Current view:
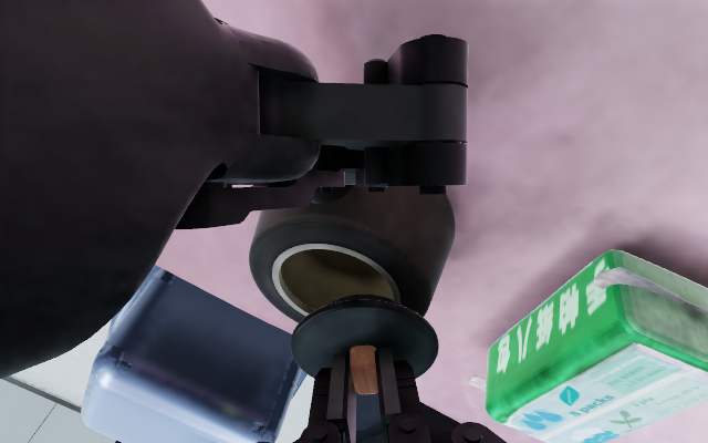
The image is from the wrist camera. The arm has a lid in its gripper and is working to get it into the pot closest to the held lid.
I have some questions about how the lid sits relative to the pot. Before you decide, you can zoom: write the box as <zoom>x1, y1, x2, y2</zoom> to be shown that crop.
<zoom>210, 83, 570, 443</zoom>
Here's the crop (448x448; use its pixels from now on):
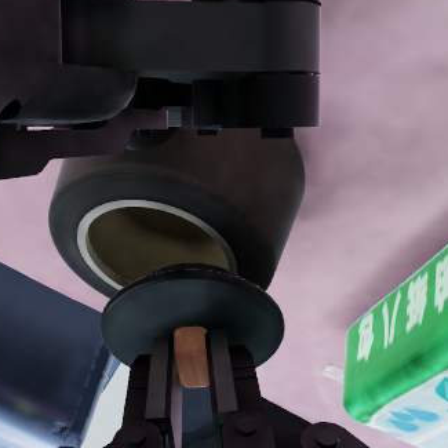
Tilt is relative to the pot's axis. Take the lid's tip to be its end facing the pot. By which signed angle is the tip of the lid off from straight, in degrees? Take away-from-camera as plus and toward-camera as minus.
+5.4°
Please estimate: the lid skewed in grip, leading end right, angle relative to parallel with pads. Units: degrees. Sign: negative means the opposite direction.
3.5
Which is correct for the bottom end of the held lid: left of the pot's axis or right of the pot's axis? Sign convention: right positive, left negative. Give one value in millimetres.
17
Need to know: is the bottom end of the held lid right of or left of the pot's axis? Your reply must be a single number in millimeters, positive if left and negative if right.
-17
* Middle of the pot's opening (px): [155, 258]
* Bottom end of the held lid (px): [192, 302]
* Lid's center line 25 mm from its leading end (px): [191, 367]
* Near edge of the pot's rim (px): [167, 211]
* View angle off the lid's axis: 53.2°
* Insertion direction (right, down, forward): [0.23, -0.67, 0.70]
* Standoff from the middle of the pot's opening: 14 mm
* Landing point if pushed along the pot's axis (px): [200, 270]
